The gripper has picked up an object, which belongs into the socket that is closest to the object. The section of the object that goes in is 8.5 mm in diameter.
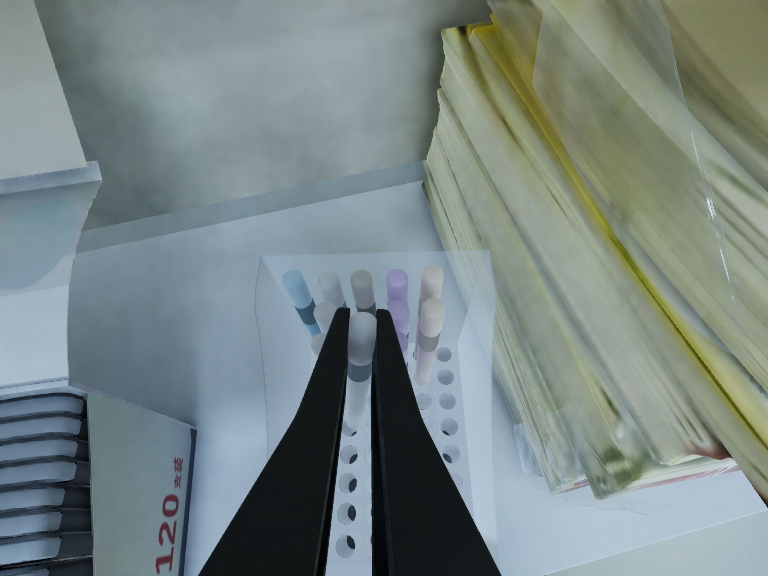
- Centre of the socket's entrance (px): (349, 427)
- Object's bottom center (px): (354, 421)
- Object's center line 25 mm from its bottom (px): (355, 412)
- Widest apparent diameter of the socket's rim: 19 px
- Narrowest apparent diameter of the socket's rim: 17 px
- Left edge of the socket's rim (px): (340, 427)
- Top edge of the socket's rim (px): (350, 418)
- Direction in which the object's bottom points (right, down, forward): [-0.08, 0.47, 0.88]
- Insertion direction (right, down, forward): [0.04, 0.48, 0.88]
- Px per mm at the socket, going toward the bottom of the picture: 1.9

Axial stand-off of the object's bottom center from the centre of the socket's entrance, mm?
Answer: Hard to tell from nearly end-on: probably 0 to 17 mm. A look from the side would help.
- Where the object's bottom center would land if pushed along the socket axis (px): (354, 421)

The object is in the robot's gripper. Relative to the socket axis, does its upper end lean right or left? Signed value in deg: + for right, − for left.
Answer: 7

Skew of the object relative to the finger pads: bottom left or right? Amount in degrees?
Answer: 0 deg

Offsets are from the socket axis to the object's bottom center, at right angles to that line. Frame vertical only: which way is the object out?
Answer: Toward the top

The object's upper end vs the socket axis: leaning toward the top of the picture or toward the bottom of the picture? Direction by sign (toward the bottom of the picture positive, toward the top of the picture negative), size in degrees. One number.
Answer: 0
